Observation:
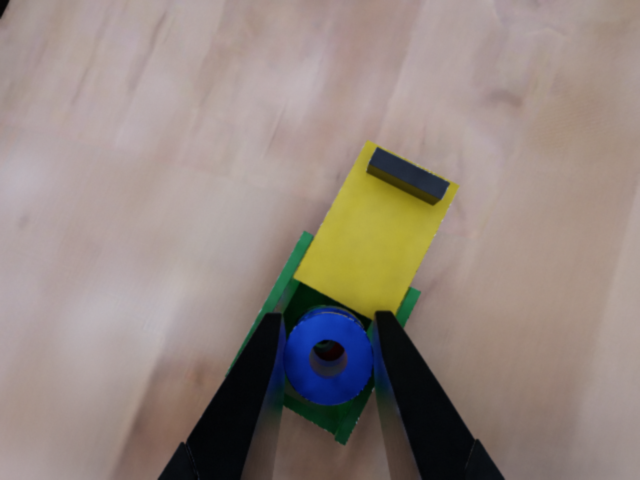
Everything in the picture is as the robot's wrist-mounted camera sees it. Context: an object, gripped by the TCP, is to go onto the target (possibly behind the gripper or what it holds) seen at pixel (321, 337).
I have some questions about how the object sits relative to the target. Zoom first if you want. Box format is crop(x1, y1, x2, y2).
crop(270, 250, 410, 390)
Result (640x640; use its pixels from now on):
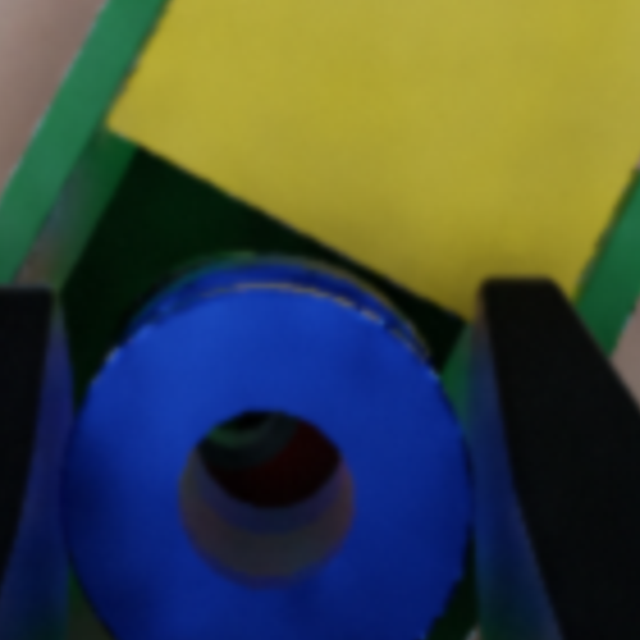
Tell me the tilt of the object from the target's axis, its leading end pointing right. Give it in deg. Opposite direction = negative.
0.7
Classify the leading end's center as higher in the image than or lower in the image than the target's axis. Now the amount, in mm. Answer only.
Higher, 0.7 mm
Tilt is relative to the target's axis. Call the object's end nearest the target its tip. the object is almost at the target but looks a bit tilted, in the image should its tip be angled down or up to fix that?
its tip should be angled down.
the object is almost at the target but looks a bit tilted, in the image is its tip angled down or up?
its tip is angled up.
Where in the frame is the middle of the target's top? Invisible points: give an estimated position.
(234, 400)
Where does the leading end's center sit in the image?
(270, 432)
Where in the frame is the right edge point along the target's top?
(377, 400)
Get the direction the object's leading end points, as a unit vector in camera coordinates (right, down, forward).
[0.04, 0.06, 1.00]
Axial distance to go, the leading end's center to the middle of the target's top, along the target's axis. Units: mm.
Unclear when looking along the axis: probably 15 to 27 mm. A look from the side would help.
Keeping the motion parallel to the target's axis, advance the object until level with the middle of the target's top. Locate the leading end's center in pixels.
(271, 389)
